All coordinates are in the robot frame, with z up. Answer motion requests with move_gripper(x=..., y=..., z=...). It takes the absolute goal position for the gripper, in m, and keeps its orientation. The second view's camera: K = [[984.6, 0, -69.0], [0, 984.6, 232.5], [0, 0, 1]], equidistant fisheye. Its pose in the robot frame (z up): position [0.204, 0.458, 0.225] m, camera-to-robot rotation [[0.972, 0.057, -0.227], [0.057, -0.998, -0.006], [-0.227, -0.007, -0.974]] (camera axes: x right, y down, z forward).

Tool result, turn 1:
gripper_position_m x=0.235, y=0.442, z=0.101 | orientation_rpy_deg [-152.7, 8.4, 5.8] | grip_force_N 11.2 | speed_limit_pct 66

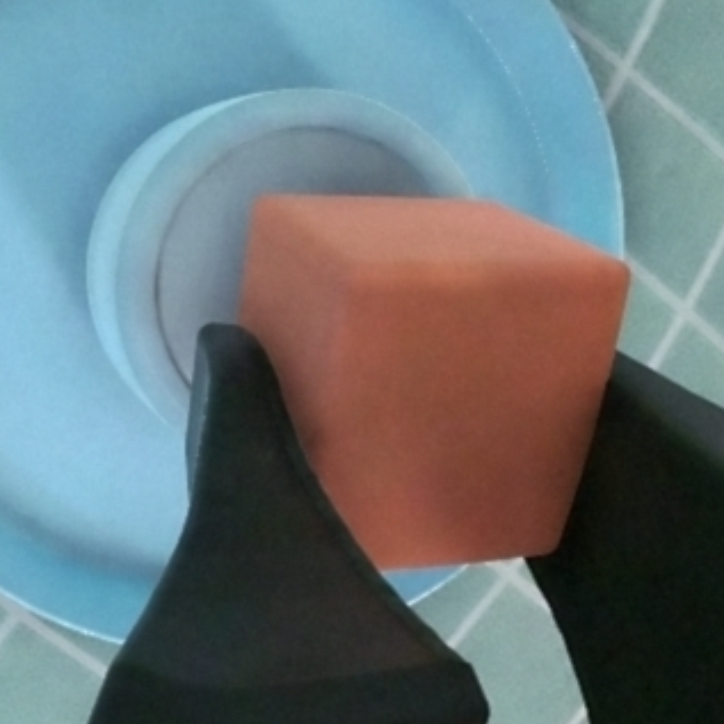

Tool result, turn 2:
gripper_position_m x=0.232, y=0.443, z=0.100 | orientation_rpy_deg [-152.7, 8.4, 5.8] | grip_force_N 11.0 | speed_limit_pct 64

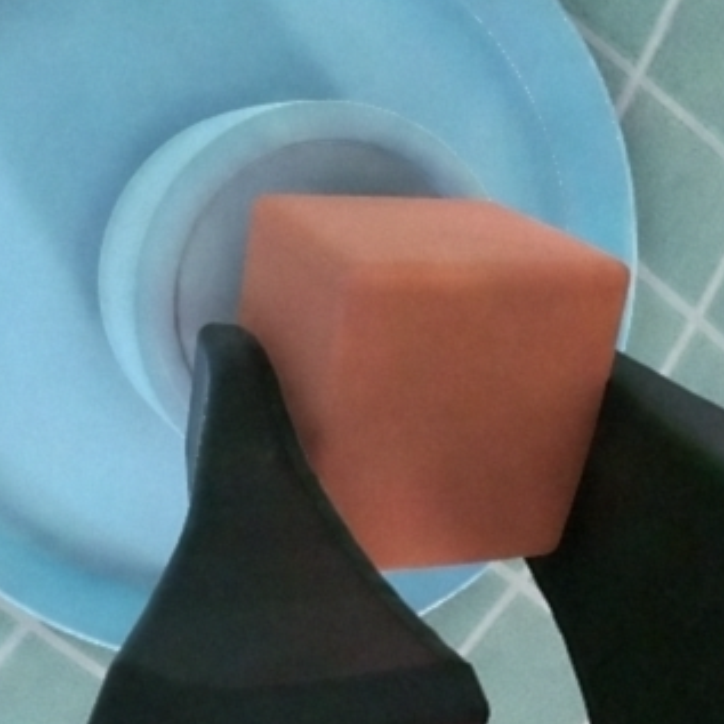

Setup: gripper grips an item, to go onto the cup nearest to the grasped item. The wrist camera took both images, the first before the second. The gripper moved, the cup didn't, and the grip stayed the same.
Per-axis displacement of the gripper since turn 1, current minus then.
x=-0.003, y=0.001, z=-0.001

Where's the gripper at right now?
x=0.232, y=0.443, z=0.100

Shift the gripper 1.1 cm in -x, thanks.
move_gripper(x=0.221, y=0.443, z=0.100)

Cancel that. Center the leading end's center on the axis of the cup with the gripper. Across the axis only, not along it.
move_gripper(x=0.229, y=0.446, z=0.100)
